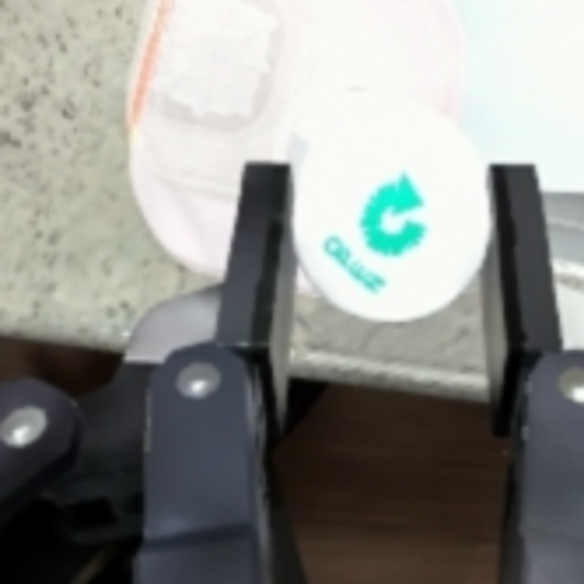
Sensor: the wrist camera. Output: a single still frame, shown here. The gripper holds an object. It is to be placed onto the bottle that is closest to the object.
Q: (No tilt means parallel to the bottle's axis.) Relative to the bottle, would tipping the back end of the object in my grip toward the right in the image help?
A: Yes

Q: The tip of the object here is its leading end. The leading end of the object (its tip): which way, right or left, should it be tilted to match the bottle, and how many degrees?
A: Left, 17°

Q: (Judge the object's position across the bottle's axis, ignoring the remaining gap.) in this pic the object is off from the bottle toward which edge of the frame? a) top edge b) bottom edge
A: b

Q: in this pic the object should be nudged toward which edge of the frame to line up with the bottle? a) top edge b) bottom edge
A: a
